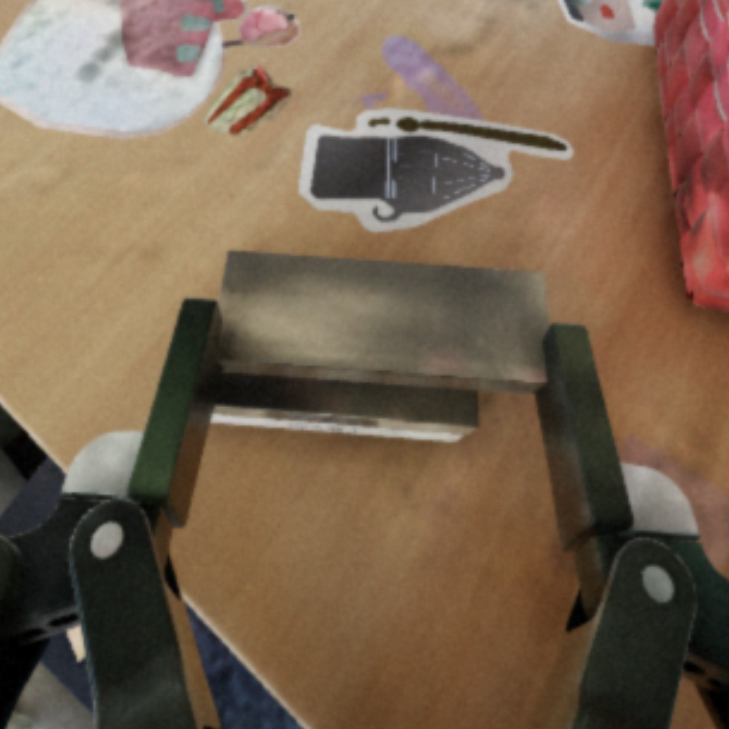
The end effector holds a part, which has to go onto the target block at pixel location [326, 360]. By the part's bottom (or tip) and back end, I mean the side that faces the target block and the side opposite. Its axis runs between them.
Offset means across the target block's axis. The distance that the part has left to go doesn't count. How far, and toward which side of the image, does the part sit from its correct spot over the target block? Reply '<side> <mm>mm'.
right 13.0mm

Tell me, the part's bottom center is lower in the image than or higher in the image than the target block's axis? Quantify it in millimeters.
5.7 mm higher

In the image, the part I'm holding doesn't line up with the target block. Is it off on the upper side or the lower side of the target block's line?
upper
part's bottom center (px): x=380, y=329
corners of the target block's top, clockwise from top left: x=187, y=297, x=476, y=320, x=480, y=429, x=163, y=403
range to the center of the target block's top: 16.5 cm
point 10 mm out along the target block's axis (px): x=325, y=350

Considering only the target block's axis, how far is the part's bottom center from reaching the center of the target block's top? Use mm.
Hard to tell from nearly end-on: probably 0 to 9 mm. A look from the side would help.
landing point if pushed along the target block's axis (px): x=378, y=336
